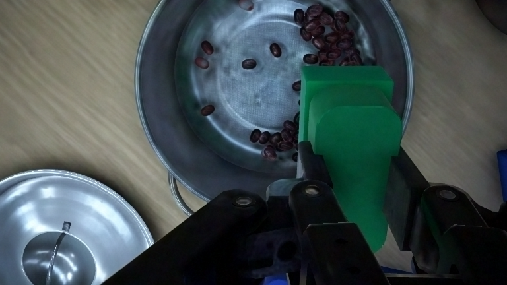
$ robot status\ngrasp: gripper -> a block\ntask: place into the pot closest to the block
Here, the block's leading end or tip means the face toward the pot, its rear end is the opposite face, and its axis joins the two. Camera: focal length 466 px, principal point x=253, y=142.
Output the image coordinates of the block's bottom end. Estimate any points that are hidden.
x=336, y=139

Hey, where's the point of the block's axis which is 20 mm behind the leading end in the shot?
x=343, y=161

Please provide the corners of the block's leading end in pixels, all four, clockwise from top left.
x=301, y=65, x=382, y=65, x=365, y=203, x=295, y=202

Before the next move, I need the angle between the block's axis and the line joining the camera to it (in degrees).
27

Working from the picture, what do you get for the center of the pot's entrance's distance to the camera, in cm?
20.3 cm

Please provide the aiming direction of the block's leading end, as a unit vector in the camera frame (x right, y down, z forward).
[0.01, -0.44, 0.90]

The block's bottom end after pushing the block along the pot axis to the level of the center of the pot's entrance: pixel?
x=333, y=133

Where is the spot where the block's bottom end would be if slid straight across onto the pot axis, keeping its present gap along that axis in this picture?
x=271, y=94

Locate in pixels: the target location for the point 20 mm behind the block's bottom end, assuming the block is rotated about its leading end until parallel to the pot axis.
x=341, y=151

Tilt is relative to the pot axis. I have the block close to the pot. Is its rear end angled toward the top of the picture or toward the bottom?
Bottom

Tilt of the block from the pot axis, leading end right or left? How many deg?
3° left

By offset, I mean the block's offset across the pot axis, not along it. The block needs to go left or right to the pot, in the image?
Left

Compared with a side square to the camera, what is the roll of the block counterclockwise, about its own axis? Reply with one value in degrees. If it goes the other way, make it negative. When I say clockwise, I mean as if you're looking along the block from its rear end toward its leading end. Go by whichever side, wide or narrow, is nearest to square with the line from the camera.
-21

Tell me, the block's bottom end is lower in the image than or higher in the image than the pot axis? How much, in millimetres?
18.6 mm lower

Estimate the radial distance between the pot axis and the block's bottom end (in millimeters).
32.9
